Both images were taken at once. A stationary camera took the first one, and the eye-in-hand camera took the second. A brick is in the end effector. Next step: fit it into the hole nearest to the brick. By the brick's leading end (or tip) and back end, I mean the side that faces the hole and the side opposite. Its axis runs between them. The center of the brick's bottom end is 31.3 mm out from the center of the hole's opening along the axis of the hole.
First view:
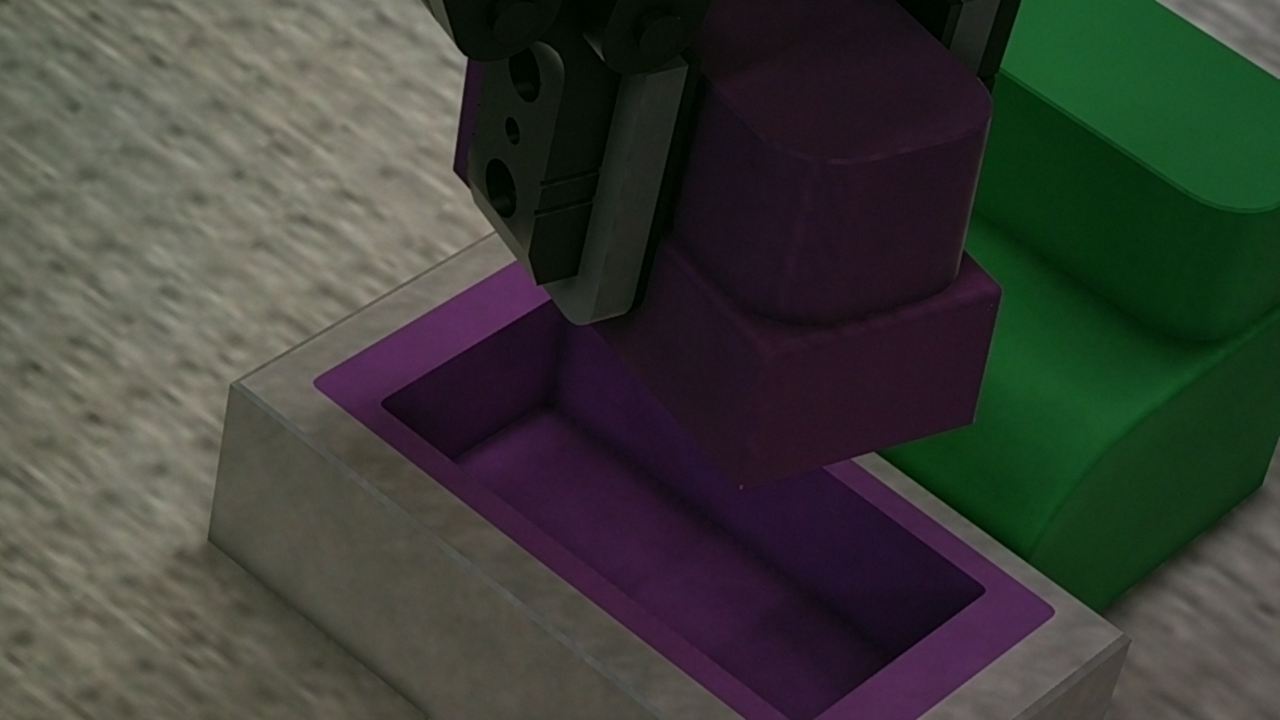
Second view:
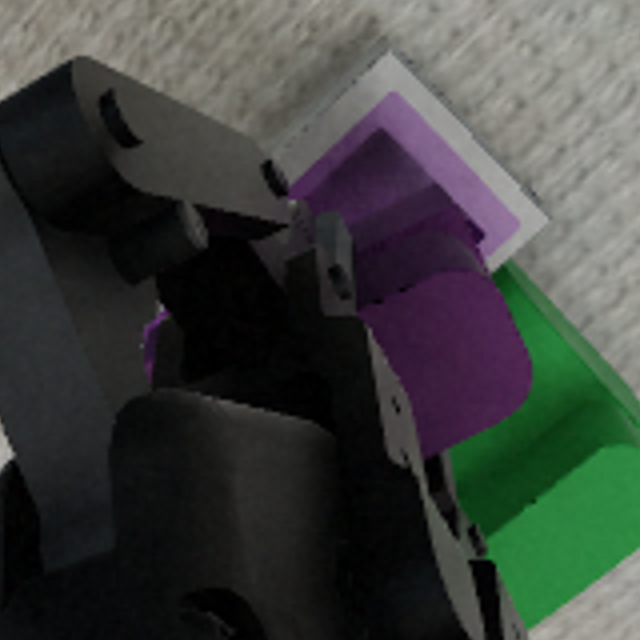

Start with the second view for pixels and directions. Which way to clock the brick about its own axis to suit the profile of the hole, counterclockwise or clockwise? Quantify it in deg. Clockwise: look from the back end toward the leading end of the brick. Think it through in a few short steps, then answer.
Across its leading end, its midline runs from x=184, y=395 to x=472, y=250
Matched to the hole, that would run from x=214, y=429 to x=445, y=211
So it's rolled about 17° clockwise
Answer: counterclockwise, 17°

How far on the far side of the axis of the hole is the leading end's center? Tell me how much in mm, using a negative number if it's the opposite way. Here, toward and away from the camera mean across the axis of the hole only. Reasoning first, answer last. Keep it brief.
The second view: leading end at x=326, y=324, hole at x=326, y=281
The first view: leading end at x=706, y=291, hole at x=681, y=496
Let g be the gap along the axis, d the offset away from the second view's camera, and s the offset to the right in the second view
s ≈ 0.2 mm
In the second view it looks 8.2 mm out along the axis: 0.34 g + 0.94 d = 8.2
In the first view it looks 22.7 mm out along the axis: 0.73 g + 0.15 d + 0.66 s = 22.7
Solving: g = 31.5 mm, d = -2.7 mm
Answer: -2.7

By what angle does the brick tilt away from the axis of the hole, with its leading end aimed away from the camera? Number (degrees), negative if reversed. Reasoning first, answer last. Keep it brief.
Leading end at x=326, y=324
10 mm back along its center line: x=330, y=343
If it were straight, that would be at x=326, y=345
The difference has a component of 2.0 px towards the camera
At about 5.01 px/mm, that's 2.0 / 5.01 = 0.4 mm
Its back end leans asin(0.4 / 10) = 2° that way, so its leading end points away from the camera
Answer: 2
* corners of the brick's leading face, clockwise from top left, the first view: x=449, y=167, x=677, y=113, x=978, y=422, x=739, y=492
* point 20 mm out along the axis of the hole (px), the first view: x=712, y=369
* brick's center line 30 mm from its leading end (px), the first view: x=744, y=68
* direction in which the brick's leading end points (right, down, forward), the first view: [-0.13, 0.79, 0.60]
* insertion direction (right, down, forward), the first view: [-0.17, 0.73, 0.66]
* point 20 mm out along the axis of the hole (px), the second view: x=325, y=315
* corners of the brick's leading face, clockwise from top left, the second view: x=145, y=330, x=438, y=180, x=503, y=317, x=223, y=456
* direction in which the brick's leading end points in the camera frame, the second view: [-0.07, -0.34, 0.94]
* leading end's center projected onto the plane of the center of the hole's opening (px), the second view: x=327, y=270
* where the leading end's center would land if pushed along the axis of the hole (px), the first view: x=658, y=492
